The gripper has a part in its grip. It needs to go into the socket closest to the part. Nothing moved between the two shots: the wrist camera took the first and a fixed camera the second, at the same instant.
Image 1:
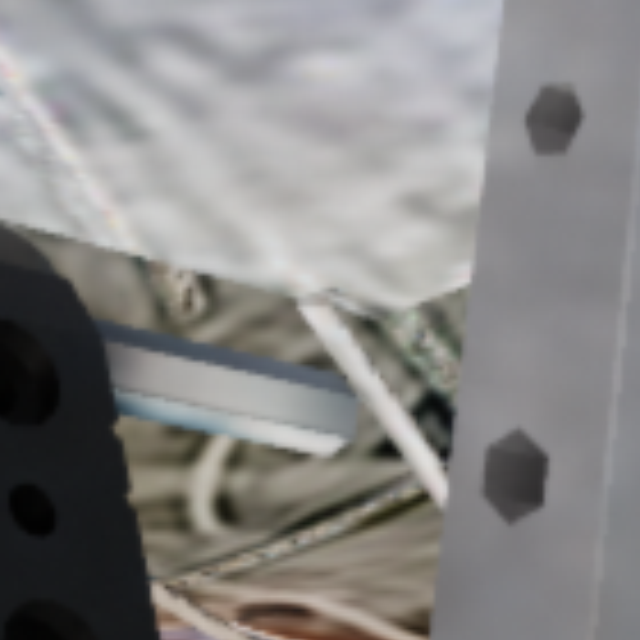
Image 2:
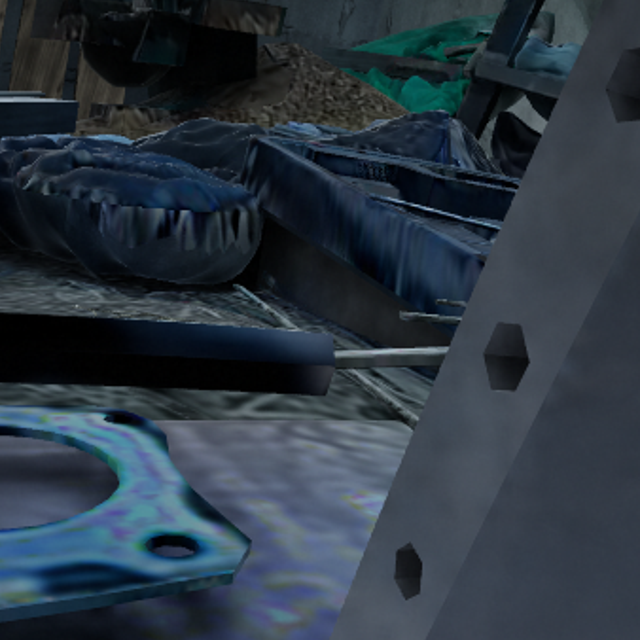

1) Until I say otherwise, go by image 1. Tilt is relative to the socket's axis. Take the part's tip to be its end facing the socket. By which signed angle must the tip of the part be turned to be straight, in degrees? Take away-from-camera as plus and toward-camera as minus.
-3°

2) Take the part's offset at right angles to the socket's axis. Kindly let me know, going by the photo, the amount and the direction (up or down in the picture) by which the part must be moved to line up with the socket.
Down, 1.8 mm
